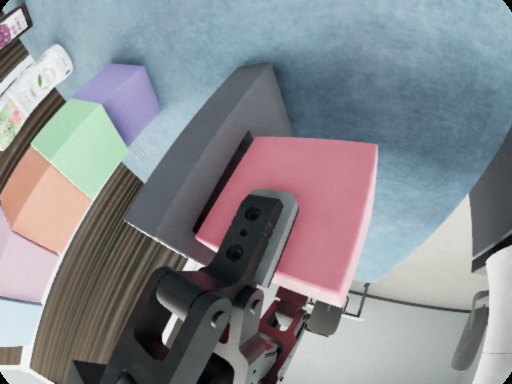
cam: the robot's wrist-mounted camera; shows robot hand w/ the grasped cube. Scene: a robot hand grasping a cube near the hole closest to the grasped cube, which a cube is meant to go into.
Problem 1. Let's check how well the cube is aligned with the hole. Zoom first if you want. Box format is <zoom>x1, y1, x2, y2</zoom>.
<zoom>90, 50, 390, 350</zoom>
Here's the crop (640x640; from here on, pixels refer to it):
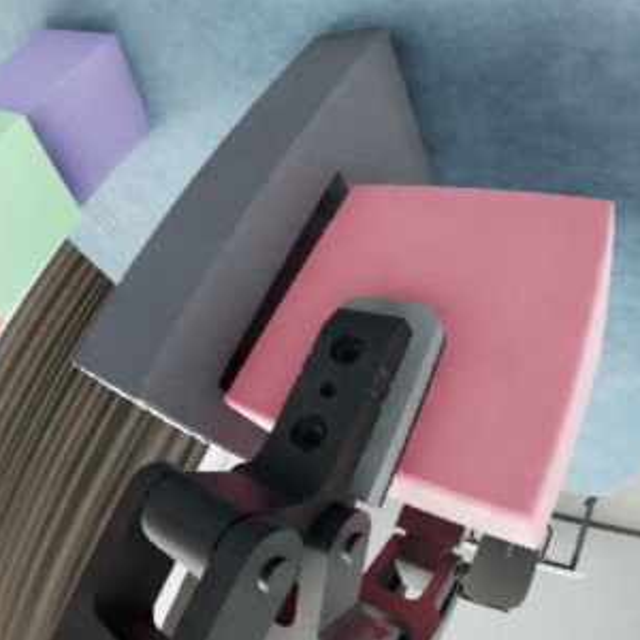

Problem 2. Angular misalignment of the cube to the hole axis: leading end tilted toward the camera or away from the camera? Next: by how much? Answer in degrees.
4° away

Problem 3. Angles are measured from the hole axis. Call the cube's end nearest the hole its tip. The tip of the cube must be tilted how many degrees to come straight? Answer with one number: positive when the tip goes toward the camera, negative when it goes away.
+4°

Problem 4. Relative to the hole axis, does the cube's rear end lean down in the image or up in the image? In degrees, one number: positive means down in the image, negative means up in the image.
2

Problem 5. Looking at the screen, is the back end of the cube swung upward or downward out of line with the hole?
downward

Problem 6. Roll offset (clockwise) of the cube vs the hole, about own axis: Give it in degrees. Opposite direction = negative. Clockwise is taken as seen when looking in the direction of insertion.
0
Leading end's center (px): (346,346)
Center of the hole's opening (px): (333,332)
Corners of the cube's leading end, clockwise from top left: (351,182), (419,315), (342,477), (220,399)
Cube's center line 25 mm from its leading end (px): (419,367)
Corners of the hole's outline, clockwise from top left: (338,169), (400,301), (330,464), (216,384)
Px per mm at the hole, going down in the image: 3.2
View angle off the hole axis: 60°
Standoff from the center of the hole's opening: 5.4 mm
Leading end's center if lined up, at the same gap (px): (348,335)
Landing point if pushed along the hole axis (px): (331,343)
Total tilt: 5°
